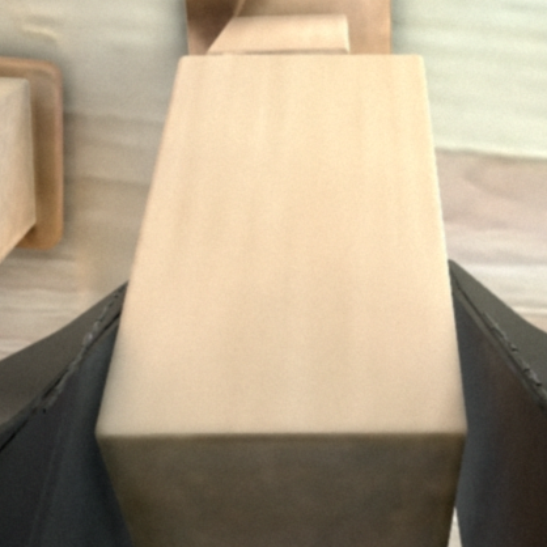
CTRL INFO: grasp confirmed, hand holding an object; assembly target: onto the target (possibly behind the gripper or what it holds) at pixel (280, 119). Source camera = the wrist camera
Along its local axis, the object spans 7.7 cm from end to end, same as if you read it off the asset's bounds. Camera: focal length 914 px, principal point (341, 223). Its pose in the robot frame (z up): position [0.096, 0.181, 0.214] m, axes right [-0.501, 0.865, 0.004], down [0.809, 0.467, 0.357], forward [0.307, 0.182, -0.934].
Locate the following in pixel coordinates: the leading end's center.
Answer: (306, 151)
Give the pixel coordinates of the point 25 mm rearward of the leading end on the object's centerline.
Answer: (302, 244)
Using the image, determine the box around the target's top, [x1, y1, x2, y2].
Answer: [203, 46, 353, 187]
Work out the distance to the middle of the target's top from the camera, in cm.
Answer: 20.5 cm
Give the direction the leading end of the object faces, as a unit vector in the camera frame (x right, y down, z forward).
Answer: [0.00, -0.69, 0.73]
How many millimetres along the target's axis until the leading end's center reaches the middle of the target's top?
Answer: Can't tell exactly from nearly end-on: about 28 to 49 mm. A look from the side would settle it.
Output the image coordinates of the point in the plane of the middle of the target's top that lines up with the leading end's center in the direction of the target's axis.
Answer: (310, 111)
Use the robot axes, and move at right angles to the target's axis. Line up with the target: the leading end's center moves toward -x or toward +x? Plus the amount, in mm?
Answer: +x, 4.8 mm
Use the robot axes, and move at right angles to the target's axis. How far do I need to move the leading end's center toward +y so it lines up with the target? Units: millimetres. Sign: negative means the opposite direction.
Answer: -5.0
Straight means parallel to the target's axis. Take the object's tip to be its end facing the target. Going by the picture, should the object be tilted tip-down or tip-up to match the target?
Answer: tip-down
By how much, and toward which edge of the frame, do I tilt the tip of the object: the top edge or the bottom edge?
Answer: 22° toward the bottom edge
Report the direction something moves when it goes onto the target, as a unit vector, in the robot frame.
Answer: [0.00, 0.00, -1.00]
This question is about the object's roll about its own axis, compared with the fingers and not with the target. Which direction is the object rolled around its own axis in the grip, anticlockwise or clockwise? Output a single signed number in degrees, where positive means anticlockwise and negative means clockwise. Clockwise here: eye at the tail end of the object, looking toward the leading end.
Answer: 1
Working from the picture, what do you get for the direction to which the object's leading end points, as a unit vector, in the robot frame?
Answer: [-0.33, -0.19, -0.92]
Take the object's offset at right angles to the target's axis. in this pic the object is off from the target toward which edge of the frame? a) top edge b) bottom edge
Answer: a
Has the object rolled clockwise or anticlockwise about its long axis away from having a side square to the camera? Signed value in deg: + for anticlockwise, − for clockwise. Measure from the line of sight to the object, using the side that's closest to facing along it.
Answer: 4
